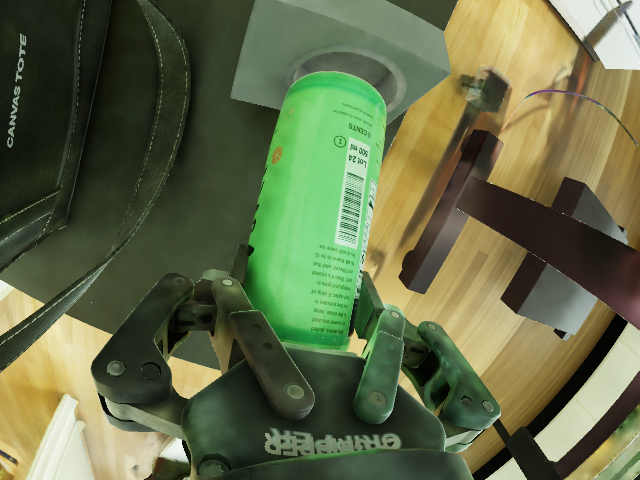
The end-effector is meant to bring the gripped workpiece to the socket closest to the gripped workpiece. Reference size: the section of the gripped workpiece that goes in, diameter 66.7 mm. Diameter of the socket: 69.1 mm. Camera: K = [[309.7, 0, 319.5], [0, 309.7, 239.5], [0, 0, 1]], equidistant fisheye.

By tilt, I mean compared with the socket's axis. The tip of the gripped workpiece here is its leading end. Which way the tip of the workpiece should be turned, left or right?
It should be turned to the left.

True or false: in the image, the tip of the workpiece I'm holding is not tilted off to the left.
True
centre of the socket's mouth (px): [345, 88]
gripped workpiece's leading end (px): [337, 99]
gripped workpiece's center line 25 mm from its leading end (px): [330, 130]
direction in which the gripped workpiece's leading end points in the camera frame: [0.18, -0.97, 0.19]
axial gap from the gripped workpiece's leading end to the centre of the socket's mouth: 8.7 mm
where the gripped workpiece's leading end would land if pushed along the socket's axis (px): [338, 89]
